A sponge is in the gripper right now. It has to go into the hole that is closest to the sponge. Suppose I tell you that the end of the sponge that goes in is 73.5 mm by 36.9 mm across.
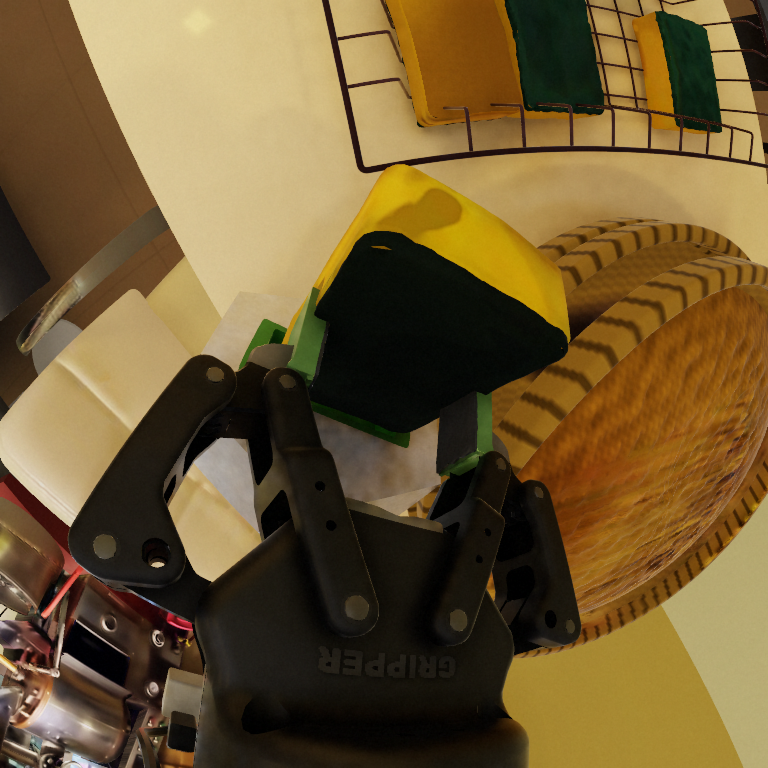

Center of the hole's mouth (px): [333, 381]
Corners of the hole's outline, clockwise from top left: [274, 327], [398, 384], [397, 438], [252, 378]

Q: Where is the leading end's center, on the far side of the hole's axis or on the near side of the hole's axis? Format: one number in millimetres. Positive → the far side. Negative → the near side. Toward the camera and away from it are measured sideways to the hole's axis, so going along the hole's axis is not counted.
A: -0.1

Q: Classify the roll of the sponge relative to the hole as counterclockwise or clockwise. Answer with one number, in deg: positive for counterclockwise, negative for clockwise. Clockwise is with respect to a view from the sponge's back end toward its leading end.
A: 2
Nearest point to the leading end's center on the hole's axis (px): [338, 373]

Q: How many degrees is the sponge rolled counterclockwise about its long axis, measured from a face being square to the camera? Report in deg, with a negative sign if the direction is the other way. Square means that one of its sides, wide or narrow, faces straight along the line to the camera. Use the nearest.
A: 28

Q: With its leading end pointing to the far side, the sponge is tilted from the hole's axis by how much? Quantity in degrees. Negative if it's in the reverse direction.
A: 20

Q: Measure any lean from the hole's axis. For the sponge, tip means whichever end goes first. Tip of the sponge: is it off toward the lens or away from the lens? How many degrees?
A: Away from the lens, 20°
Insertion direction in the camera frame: [-0.50, 0.62, 0.60]
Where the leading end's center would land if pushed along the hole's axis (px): [341, 387]
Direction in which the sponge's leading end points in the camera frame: [-0.46, 0.34, 0.82]
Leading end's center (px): [346, 379]
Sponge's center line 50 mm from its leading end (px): [395, 334]
